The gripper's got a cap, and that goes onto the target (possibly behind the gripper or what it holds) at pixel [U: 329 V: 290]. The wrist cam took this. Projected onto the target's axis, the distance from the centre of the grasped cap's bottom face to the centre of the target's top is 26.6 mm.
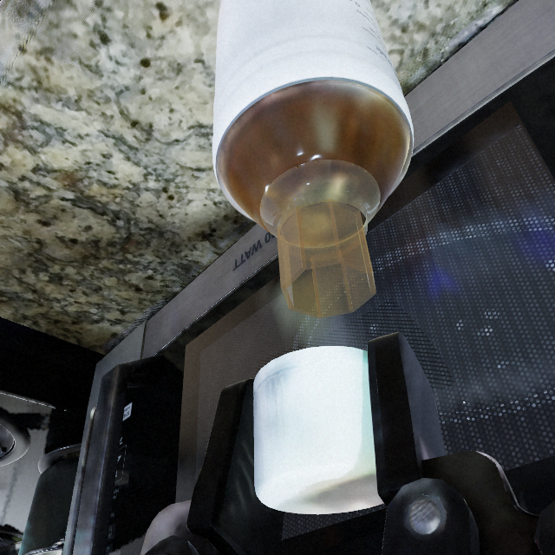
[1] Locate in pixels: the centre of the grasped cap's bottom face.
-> (321, 381)
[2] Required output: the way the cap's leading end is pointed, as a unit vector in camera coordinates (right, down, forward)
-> [-0.06, -0.78, 0.63]
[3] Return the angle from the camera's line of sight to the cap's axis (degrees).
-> 63°
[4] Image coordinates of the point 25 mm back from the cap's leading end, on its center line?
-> (335, 496)
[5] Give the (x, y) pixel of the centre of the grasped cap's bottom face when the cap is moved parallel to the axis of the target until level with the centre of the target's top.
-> (310, 286)
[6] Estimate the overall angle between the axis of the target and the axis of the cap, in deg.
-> 1°
